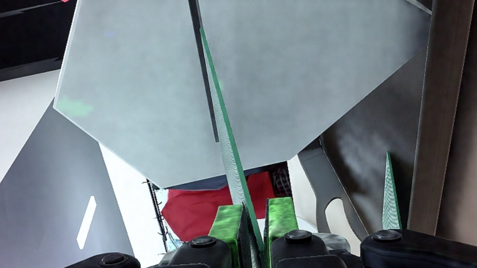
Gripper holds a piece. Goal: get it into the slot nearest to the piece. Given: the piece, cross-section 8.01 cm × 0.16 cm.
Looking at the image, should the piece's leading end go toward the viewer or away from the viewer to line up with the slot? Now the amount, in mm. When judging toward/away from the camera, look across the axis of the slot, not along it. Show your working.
Leading end at (213, 100), slot at (207, 76)
Gap along the axis ≈ 8.9 mm
Pushed straight in, it lands at (211, 91)
Its miss has a component of 15.4 px away from the viewer
Scale that way ≈ 1.73 px/mm
Offset = 15.4 / 1.73 = 8.9 mm
Final answer: Toward, 8.9 mm
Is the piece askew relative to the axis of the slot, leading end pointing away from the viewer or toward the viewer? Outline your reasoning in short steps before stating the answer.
If it were straight, the piece would be seen about 33° from end-on
It's seen about 37° from end-on
Its back end leans 37 - 33 = 4° away from the viewer, so its leading end points toward the viewer
Final answer: Toward
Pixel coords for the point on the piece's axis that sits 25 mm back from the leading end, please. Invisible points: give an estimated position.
(221, 132)
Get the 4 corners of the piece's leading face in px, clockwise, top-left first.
(199, 28), (203, 27), (225, 158), (222, 159)
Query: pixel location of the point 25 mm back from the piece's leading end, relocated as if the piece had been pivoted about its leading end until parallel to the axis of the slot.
(222, 129)
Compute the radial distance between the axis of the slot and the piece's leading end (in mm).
8.9 mm
